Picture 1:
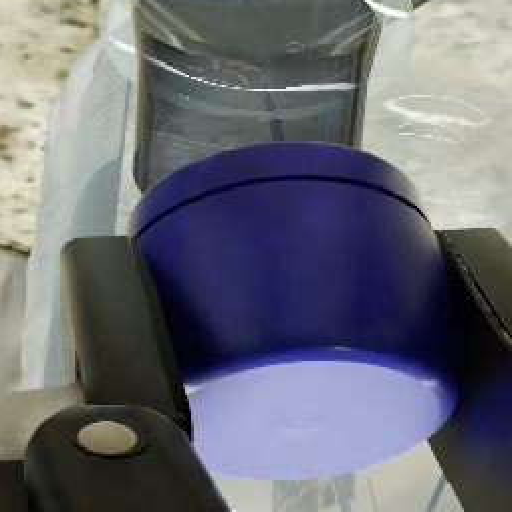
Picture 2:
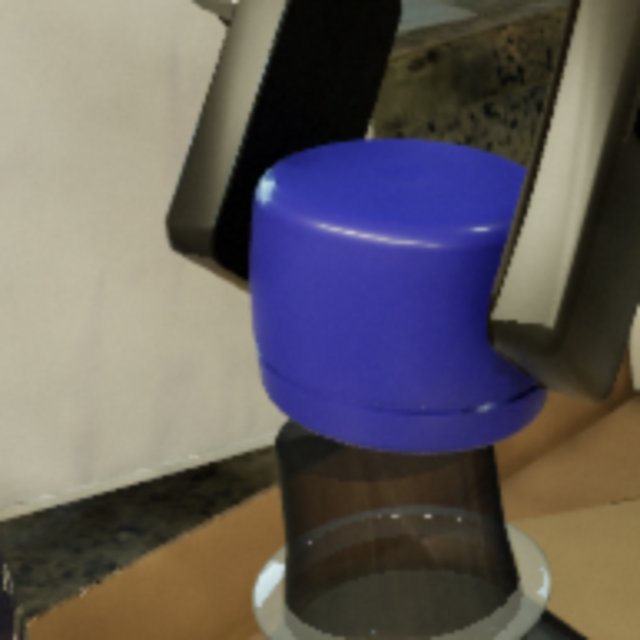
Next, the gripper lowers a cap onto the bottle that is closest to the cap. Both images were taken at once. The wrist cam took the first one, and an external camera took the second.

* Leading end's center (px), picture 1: (271, 220)
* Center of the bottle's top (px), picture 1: (243, 178)
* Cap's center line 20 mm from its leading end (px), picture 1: (296, 406)
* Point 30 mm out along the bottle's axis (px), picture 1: (225, 458)
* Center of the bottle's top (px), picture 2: (382, 429)
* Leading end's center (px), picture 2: (404, 385)
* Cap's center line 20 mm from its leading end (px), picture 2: (406, 195)
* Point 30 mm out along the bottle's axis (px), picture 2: (334, 144)
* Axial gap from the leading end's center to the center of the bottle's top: 4.9 mm
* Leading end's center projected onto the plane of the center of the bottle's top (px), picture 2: (409, 430)
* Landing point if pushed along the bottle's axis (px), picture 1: (273, 178)
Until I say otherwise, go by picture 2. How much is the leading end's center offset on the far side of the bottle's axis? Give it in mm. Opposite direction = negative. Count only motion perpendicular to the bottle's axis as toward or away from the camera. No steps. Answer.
-1.0
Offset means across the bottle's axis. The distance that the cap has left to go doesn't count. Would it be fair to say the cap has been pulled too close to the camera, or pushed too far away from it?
pulled
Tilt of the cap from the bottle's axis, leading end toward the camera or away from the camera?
Away
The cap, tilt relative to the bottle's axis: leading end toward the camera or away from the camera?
Away
